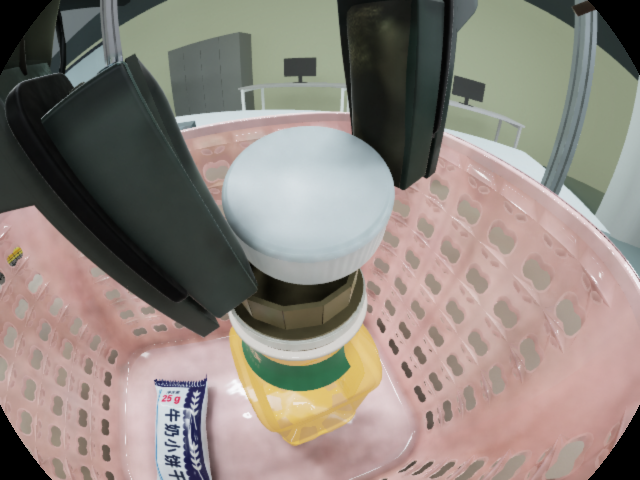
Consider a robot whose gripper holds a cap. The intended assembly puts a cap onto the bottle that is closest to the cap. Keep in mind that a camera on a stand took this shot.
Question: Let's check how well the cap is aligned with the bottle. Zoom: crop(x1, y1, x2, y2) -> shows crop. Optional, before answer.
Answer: crop(230, 110, 470, 350)
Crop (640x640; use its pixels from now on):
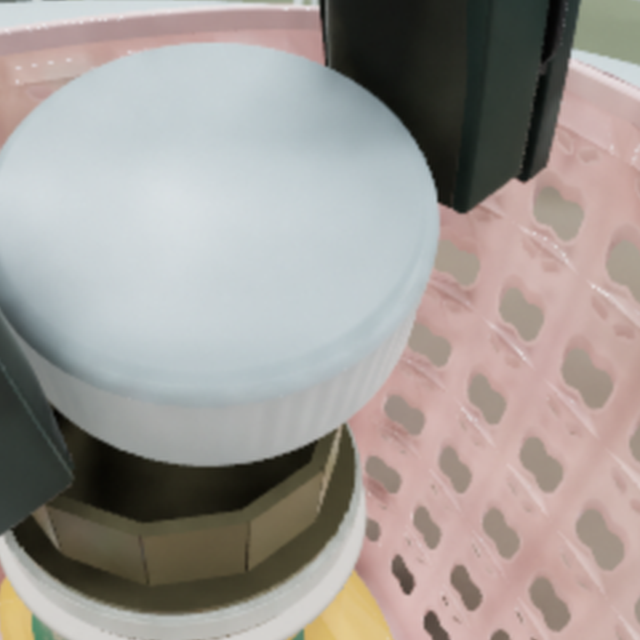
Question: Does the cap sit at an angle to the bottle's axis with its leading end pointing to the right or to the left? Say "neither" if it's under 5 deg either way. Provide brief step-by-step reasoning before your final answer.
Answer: Leading end at [210, 268]
10 mm back along its center line: [207, 199]
If it were straight, that would be at [209, 171]
The difference has a component of 4.0 px to the left
At about 11.87 px/mm, that's 4.0 / 11.87 = 0.3 mm
Its top leans asin(0.3 / 10) = 2° that way, so its leading end points to the right
Answer: neither
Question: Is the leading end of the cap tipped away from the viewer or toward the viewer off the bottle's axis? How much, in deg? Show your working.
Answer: If it were straight, the cap would be seen about 58° from end-on
It's seen about 35° from end-on
Its top leans 58 - 35 = 23° toward the viewer, so its leading end points away from the viewer
Answer: 23 deg away
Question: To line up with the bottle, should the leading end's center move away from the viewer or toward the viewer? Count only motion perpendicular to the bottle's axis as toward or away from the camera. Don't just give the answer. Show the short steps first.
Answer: Leading end at [210, 268], bottle at [169, 392]
Gap along the axis ≈ 9.7 mm
Pushed straight on, it lands at [211, 347]
Its miss has a component of 43.1 px away from the viewer
Scale that way ≈ 6.6 px/mm
Offset = 43.1 / 6.6 = 6.5 mm
Answer: Toward
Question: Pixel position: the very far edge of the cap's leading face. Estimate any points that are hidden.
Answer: [199, 126]
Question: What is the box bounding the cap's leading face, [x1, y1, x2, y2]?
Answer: [9, 126, 413, 467]
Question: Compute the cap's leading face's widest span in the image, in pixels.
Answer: 405
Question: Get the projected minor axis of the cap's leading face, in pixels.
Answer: 339
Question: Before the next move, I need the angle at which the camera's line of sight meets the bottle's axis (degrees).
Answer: 47
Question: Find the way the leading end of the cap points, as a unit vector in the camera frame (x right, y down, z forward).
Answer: [-0.01, 0.47, 0.89]
